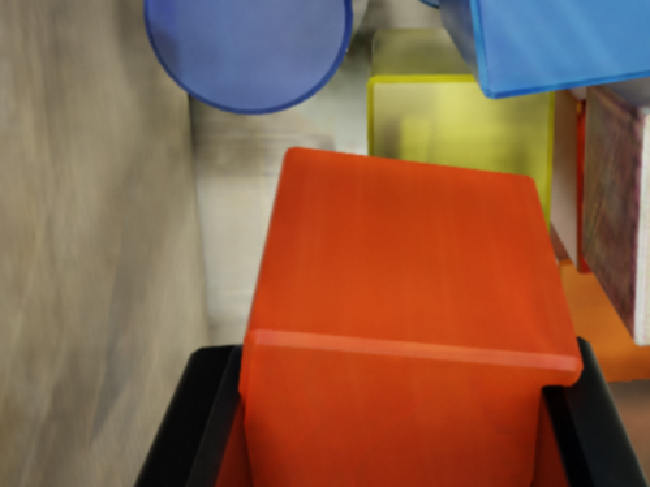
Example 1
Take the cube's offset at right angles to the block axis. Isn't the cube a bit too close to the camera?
No

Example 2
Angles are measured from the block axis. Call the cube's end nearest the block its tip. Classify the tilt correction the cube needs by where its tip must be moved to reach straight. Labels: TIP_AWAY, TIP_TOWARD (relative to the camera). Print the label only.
TIP_AWAY

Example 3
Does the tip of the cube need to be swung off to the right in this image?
No.

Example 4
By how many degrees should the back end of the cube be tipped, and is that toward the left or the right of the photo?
3°, toward the right.

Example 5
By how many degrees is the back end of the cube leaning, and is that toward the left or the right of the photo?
3°, toward the left.

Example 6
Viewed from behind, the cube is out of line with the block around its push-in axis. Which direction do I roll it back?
Counterclockwise

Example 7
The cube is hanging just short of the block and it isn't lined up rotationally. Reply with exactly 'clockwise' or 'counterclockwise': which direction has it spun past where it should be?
clockwise

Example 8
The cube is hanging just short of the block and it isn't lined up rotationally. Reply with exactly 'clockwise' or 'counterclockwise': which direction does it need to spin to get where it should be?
counterclockwise

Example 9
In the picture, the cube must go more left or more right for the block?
More right
